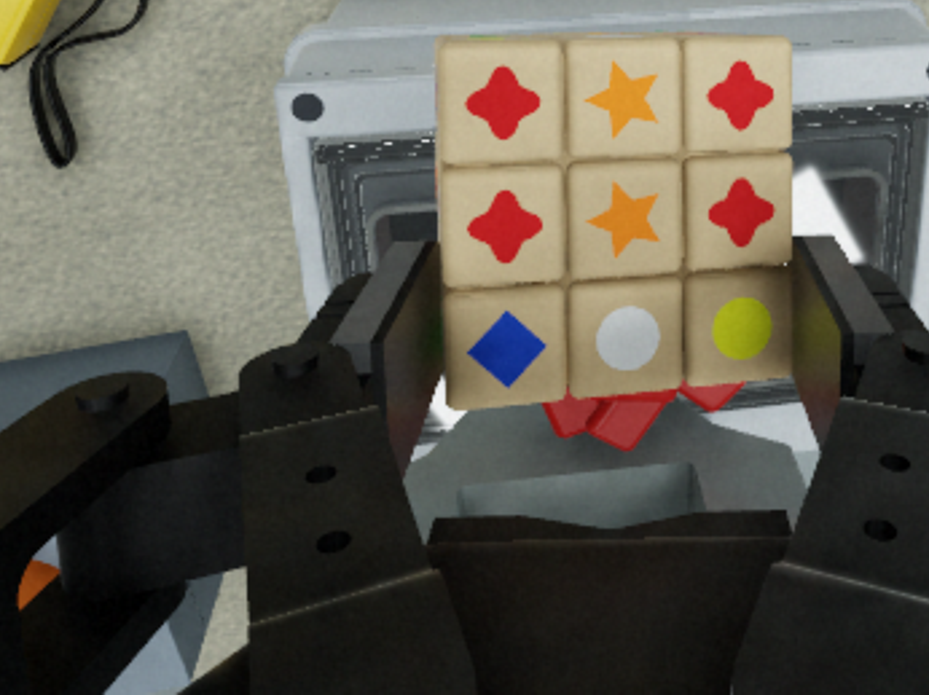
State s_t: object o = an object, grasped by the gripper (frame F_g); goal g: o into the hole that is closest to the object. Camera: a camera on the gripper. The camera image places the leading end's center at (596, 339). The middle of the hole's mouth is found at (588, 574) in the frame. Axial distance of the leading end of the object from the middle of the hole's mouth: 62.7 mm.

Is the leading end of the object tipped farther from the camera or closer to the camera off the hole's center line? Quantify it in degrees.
closer, 17.9°
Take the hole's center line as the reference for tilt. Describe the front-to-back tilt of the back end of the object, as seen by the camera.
Leaning away from the camera
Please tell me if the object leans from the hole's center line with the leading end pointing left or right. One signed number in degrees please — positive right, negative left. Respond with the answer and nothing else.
-0.8
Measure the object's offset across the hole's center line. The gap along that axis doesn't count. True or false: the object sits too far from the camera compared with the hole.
False
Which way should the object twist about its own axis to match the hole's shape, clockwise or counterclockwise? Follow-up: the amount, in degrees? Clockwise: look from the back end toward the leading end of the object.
clockwise, 5.0°
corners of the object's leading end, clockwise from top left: (439, 305), (698, 286), (796, 381), (445, 417)
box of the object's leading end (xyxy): [439, 286, 796, 417]
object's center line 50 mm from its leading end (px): (593, 56)
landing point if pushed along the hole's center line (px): (602, 601)
